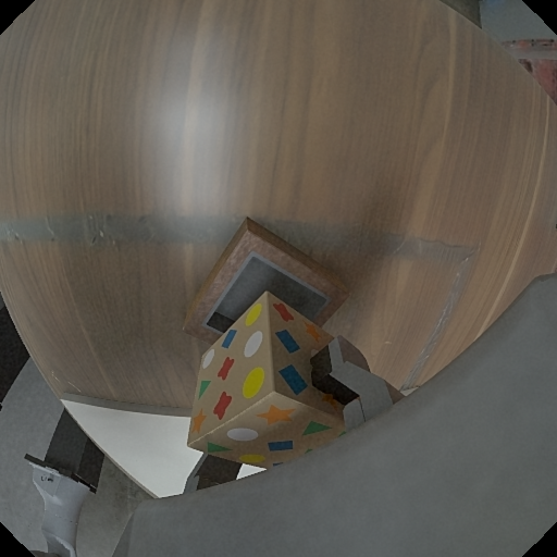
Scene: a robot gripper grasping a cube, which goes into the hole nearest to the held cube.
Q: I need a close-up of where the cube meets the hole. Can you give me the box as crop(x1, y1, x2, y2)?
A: crop(110, 190, 400, 480)
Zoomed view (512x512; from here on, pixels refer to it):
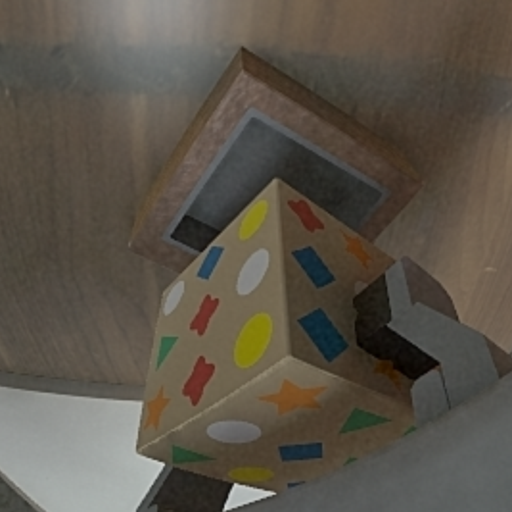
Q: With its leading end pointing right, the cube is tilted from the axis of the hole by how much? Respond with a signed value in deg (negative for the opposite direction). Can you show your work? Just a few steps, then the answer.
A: Leading end at (286, 283)
50 mm back along its center line: (299, 436)
If it were straight, that would be at (312, 434)
The difference has a component of 12.5 px left
At about 4.48 px/mm, that's 12.5 / 4.48 = 2.8 mm
Its tail end leans asin(2.8 / 50) = 3° that way, so its leading end points right
Answer: 3
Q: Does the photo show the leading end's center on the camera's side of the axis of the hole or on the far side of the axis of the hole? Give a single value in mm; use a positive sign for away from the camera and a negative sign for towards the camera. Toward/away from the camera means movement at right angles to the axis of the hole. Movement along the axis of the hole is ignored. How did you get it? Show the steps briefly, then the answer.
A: Leading end at (286, 283), hole at (275, 217)
Gap along the axis ≈ 32.4 mm
Pushed straight in, it lands at (276, 219)
Its miss has a component of 2.5 px away from the camera
Scale that way ≈ 2.26 px/mm
Offset = 2.5 / 2.26 = 1.1 mm
Answer: 1.1
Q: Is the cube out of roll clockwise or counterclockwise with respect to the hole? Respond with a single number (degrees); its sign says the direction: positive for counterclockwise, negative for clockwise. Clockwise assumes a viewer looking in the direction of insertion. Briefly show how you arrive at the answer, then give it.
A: Across its leading end, its midline runs from (212, 240) to (348, 317)
Matched to the hole, that would run from (207, 246) to (354, 313)
So it's rolled about 6° clockwise
Answer: -6
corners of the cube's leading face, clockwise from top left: (276, 175), (411, 269), (294, 356), (162, 291)
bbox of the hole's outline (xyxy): [168, 115, 384, 292]
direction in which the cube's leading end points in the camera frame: [-0.07, -0.49, 0.87]
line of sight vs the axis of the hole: 37°
